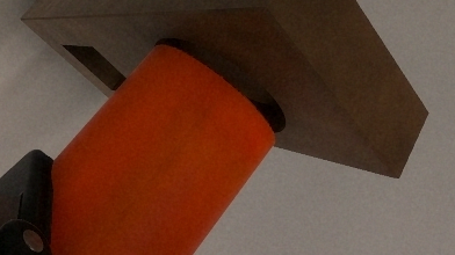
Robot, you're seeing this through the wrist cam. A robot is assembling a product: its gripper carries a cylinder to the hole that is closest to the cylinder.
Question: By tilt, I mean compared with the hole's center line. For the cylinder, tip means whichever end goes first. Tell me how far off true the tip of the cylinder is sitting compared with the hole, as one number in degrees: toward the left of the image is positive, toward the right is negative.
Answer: -5°

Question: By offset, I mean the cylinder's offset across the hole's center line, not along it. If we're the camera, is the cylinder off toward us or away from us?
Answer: toward us

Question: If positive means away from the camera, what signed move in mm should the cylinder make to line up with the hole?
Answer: +4 mm

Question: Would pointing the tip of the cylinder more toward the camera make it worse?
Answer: Yes

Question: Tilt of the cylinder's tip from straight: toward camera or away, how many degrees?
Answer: Toward, 4°
